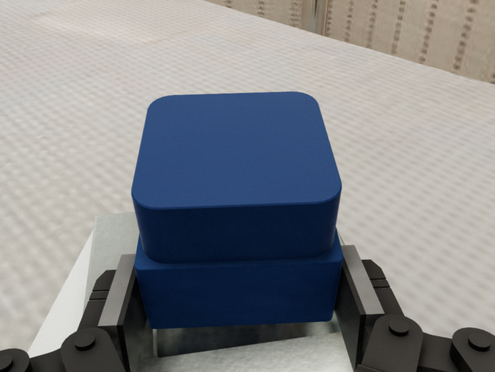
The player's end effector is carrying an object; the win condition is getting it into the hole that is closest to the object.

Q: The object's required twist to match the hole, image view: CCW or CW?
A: CCW
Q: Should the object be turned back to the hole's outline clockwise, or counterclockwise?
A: counterclockwise
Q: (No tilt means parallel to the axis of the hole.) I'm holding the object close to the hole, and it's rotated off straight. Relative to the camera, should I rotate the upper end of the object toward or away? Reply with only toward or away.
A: away
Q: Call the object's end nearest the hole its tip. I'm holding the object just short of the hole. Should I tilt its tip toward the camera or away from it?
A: Toward the camera.
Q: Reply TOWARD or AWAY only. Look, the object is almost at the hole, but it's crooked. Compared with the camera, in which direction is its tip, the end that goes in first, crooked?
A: AWAY
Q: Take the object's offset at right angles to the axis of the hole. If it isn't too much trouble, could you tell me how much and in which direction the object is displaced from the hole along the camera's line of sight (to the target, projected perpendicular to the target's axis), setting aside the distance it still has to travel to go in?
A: 3 mm away from the camera
